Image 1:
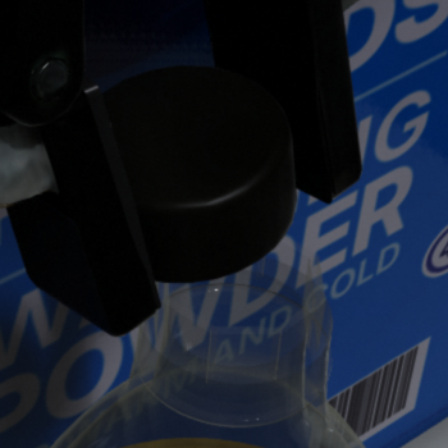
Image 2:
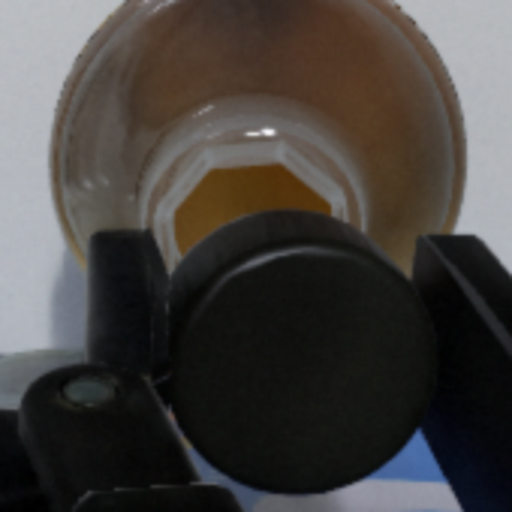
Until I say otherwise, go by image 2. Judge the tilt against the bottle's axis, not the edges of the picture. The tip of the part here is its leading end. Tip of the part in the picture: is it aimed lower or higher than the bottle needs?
higher
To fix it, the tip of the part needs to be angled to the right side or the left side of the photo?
It needs to be angled to the right side.
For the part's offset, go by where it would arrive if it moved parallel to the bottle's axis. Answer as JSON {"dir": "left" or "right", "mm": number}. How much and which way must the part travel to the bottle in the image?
{"dir": "left", "mm": 3.6}
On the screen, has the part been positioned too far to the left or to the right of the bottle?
It has been positioned too far to the right.
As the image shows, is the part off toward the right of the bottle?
Yes
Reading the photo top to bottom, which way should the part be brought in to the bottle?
Toward the top
